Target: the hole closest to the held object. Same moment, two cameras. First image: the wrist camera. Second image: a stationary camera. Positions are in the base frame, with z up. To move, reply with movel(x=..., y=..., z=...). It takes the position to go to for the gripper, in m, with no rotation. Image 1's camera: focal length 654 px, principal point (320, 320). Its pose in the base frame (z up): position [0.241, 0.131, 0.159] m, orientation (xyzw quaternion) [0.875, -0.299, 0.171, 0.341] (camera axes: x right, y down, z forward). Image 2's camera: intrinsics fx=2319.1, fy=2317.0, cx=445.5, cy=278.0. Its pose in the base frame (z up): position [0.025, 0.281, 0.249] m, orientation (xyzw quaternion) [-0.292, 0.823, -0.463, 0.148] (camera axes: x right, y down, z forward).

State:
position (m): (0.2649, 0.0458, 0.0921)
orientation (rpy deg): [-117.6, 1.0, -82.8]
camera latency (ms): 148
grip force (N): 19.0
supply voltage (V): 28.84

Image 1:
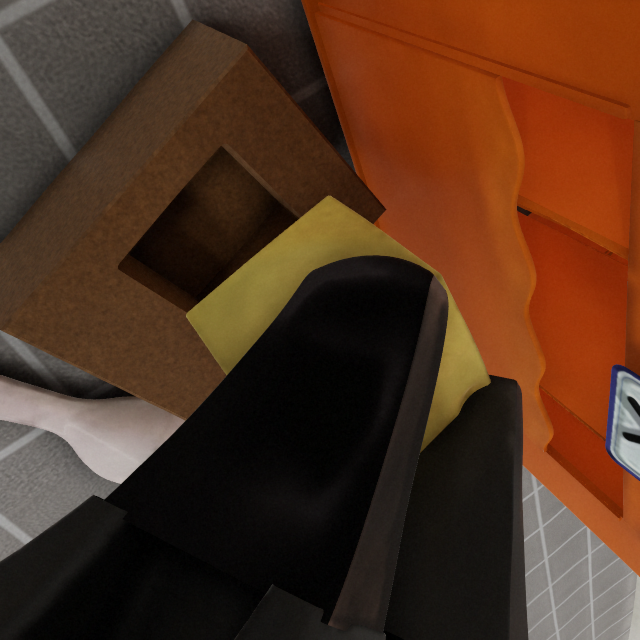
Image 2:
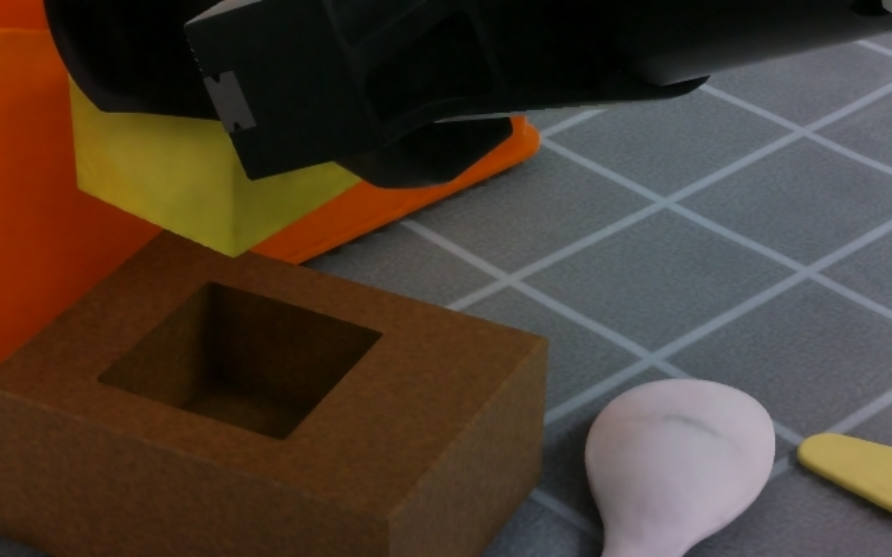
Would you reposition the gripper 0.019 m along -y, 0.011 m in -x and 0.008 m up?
movel(x=0.2539, y=0.0268, z=0.1001)
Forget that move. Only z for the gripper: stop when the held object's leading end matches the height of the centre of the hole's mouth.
movel(x=0.2649, y=0.0458, z=0.0590)
